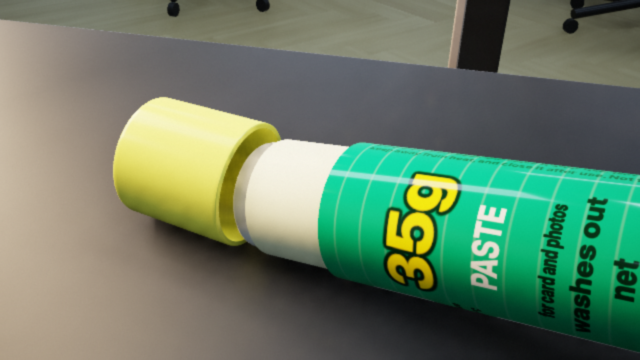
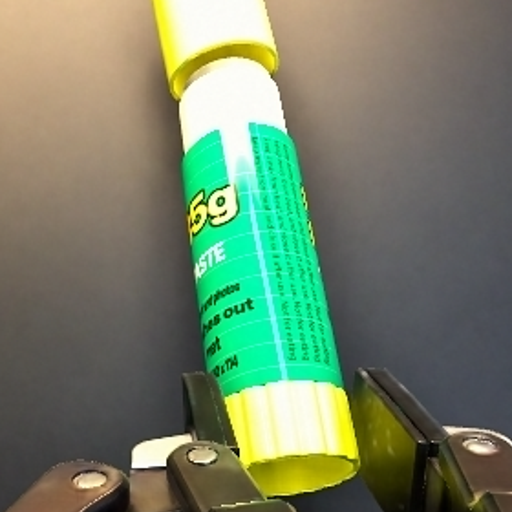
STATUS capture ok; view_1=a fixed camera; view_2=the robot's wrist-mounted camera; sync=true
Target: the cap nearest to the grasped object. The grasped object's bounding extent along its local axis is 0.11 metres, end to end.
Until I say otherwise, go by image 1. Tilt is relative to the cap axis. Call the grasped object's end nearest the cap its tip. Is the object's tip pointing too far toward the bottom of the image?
Yes

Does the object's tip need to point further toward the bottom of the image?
No

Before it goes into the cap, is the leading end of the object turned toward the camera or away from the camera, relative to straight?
away

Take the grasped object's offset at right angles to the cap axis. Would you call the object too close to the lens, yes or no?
No

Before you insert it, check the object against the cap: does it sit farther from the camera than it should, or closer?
Farther

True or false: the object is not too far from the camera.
False

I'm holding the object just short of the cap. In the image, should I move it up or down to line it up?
up

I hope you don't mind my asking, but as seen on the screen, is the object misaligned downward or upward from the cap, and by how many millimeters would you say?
Downward, 1.1 mm

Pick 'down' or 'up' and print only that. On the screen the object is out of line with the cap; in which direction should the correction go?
up
